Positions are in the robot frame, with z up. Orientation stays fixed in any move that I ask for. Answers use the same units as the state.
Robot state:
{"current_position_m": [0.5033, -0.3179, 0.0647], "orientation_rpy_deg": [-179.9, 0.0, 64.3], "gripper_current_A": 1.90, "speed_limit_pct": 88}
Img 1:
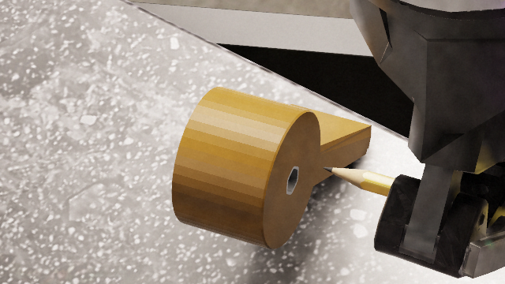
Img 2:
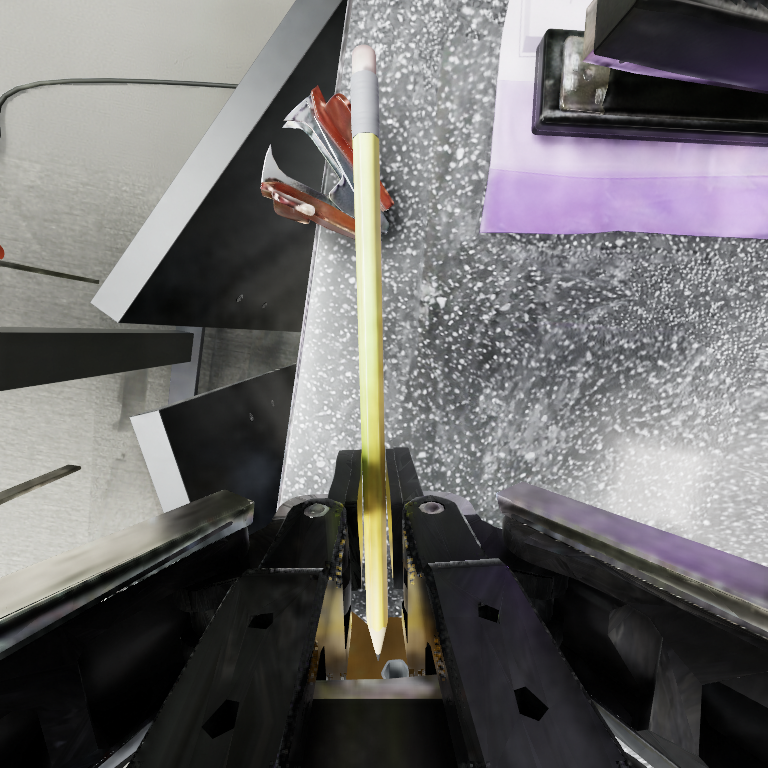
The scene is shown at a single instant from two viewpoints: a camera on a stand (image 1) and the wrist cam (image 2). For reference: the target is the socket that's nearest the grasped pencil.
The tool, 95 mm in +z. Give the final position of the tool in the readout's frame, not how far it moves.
[0.5033, -0.3179, 0.1597]
